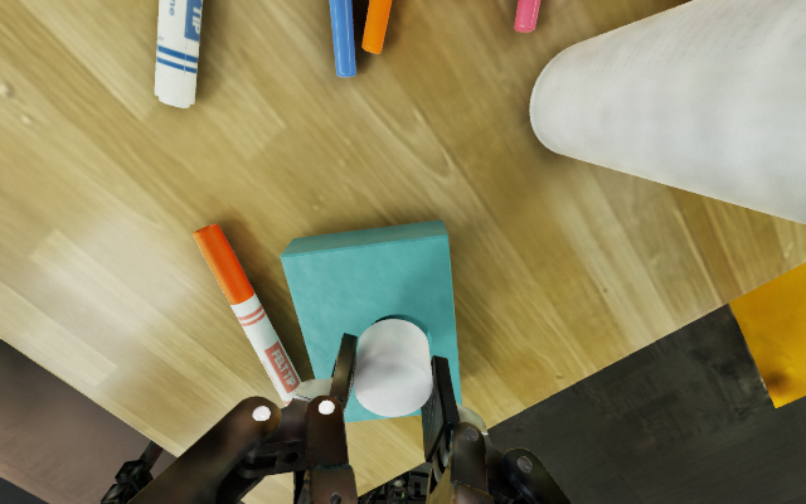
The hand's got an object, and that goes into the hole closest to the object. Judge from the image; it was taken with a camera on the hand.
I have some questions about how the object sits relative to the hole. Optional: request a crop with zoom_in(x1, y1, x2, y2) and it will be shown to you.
zoom_in(320, 240, 480, 400)
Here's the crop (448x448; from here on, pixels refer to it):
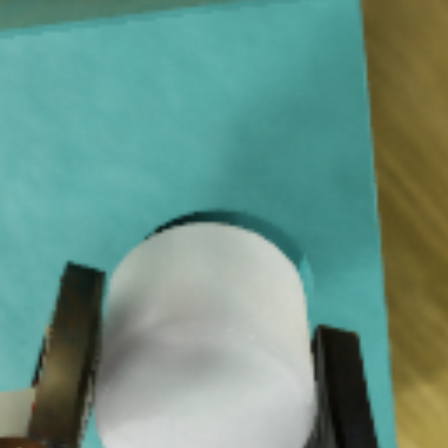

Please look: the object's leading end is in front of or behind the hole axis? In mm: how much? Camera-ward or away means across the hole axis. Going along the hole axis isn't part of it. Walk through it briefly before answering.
Leading end at [205, 306], hole at [218, 290]
Gap along the axis ≈ 17.4 mm
Pushed straight in, it lands at [207, 247]
Its miss has a component of 42.6 px toward the viewer
Scale that way ≈ 4.32 px/mm
Offset = 42.6 / 4.32 = 9.9 mm
Answer: in front, 9.9 mm

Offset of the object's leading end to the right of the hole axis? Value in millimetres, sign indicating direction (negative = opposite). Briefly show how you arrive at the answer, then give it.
Leading end at [205, 306], hole at [218, 290]
Gap along the axis ≈ 17.4 mm
Pushed straight in, it lands at [207, 247]
Its miss has a component of 11.7 px to the left
Scale that way ≈ 5.21 px/mm
Offset = 11.7 / 5.21 = 2.2 mm
Answer: -2.2

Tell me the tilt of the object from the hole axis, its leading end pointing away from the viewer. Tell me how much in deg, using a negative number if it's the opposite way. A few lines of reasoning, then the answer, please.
If it were straight, the object would be seen about 38° from end-on
It's seen about 38° from end-on
Its tail end leans 38 - 38 = 0°
Answer: 0

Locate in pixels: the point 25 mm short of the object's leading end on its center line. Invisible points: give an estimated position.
[205, 414]

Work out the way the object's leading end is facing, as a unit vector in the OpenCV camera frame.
[-0.02, -0.39, 0.92]

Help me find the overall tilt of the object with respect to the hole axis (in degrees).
1°
